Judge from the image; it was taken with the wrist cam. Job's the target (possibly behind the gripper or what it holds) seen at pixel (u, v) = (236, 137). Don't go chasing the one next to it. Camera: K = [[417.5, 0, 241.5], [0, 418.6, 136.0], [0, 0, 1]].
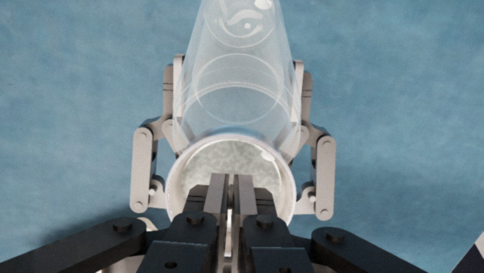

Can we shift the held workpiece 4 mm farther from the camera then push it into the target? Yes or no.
No. That move goes the wrong way. Swing the held workpiece's rear end 19 deg farther from the camera, pivoting on its leading end. Move the held workpiece 4 mm closer to the camera. Then slide it straight in.
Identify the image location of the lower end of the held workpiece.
(231, 177)
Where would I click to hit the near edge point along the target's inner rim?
(238, 86)
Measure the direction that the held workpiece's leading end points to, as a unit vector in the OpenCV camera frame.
[0.00, -0.27, 0.96]
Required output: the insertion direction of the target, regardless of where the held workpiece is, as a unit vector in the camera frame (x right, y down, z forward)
[0.01, -0.57, 0.82]
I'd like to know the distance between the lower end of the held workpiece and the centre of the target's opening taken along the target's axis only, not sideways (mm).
25 mm
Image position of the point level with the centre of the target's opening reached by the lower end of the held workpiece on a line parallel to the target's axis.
(233, 143)
